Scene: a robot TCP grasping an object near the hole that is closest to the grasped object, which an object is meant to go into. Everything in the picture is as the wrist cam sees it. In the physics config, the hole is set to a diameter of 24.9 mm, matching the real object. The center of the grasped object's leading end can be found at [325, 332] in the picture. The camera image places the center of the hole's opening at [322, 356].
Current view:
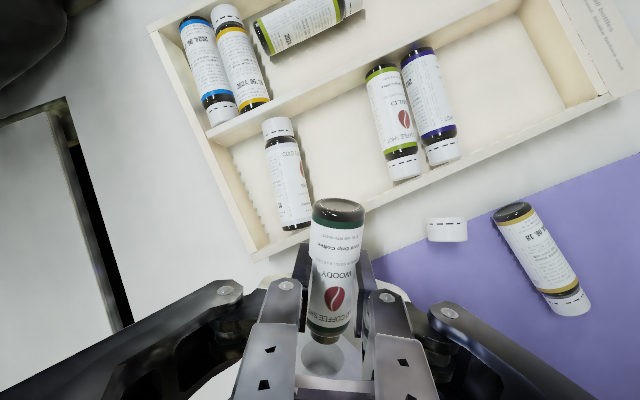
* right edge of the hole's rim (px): [344, 359]
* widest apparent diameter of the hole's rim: 44 px
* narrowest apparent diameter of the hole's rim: 37 px
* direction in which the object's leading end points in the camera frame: [-0.08, 0.95, 0.29]
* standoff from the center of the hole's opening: 22.2 mm
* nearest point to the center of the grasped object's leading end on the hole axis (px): [326, 323]
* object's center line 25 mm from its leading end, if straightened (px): [330, 290]
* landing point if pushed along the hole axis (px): [321, 366]
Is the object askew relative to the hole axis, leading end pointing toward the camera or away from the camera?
away
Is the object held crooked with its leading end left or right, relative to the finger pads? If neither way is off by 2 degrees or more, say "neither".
neither
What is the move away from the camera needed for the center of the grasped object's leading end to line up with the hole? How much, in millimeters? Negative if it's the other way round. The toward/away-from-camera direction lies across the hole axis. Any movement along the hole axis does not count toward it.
+6.4
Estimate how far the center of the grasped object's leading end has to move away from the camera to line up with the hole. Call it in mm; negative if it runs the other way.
+6.4
